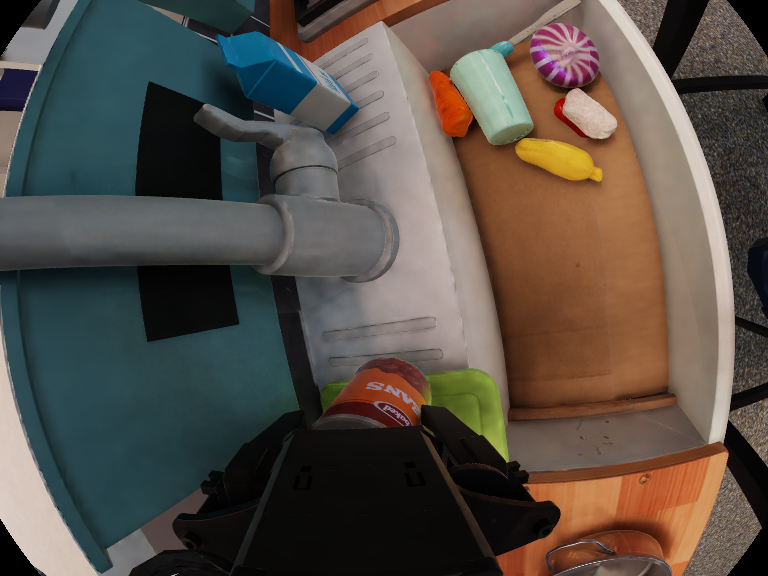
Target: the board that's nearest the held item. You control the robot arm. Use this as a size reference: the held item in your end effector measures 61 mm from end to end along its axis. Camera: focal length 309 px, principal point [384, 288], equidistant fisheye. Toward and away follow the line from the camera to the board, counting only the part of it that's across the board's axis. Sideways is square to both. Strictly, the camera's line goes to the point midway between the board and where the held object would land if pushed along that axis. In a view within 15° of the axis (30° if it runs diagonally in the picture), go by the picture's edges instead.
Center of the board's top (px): [396, 438]
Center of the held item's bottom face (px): [390, 394]
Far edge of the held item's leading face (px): [367, 418]
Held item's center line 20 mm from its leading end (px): [382, 413]
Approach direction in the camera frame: [0.50, -0.08, 0.86]
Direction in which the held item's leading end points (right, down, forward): [0.23, -0.13, 0.96]
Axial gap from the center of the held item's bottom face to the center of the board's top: 10.5 mm
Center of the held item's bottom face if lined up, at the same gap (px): [387, 447]
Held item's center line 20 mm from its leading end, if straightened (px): [371, 409]
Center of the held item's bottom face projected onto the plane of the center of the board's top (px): [399, 387]
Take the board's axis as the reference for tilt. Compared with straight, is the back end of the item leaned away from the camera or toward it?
Toward the camera
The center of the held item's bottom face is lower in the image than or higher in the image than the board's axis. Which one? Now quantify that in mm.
21.1 mm higher
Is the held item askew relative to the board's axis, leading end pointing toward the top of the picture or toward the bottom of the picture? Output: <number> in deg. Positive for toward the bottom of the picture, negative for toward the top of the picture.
-14.3
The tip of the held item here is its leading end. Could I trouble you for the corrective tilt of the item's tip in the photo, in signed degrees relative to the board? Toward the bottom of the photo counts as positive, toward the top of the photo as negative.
+14.3°
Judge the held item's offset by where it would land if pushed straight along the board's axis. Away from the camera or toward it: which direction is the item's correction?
Away from the camera.
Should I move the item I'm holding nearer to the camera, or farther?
I should move it farther.
